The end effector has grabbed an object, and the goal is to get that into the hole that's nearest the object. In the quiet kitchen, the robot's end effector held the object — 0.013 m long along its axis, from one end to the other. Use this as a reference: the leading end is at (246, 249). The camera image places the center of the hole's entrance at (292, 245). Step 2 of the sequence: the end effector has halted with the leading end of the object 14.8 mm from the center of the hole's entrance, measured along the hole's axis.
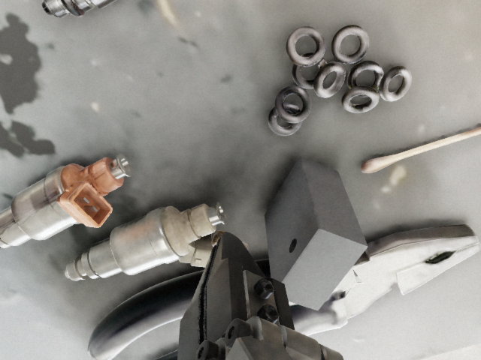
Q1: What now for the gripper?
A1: Tilt the object's back end 10.4° farther from the camera, pivoting on its leading end. Move the object 0.71 cm up in the image and 0.58 cm closer to the camera. Then slide it straight in.
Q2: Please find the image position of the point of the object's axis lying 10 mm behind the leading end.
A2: (223, 241)
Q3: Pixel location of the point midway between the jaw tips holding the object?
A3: (227, 234)
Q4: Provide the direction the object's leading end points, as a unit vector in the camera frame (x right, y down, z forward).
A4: [0.84, 0.36, 0.40]
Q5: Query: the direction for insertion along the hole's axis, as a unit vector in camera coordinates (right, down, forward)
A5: [0.91, 0.35, 0.23]
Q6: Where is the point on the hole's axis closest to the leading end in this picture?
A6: (257, 232)
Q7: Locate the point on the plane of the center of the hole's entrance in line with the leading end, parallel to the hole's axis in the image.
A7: (281, 261)
